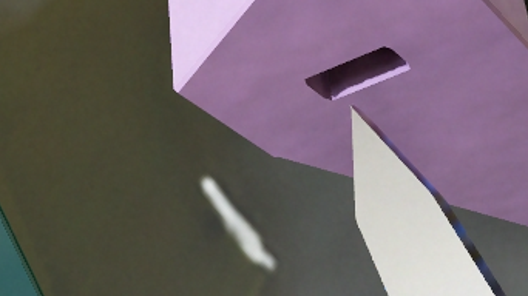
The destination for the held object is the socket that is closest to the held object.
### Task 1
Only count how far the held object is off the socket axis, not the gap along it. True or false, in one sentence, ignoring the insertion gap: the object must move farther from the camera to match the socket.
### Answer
True, it must move farther from the camera.
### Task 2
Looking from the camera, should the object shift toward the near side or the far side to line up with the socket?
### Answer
Far side
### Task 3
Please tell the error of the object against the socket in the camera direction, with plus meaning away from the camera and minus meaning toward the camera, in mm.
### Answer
-2.4 mm
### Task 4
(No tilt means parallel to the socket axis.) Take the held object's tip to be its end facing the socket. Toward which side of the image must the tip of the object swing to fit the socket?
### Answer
Right
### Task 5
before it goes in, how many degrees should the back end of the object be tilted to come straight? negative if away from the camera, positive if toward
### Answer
-5°
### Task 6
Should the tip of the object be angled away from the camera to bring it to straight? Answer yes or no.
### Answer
no
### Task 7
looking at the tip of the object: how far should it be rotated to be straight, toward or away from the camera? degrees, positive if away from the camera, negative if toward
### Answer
-5°
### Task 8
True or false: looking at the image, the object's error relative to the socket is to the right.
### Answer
False
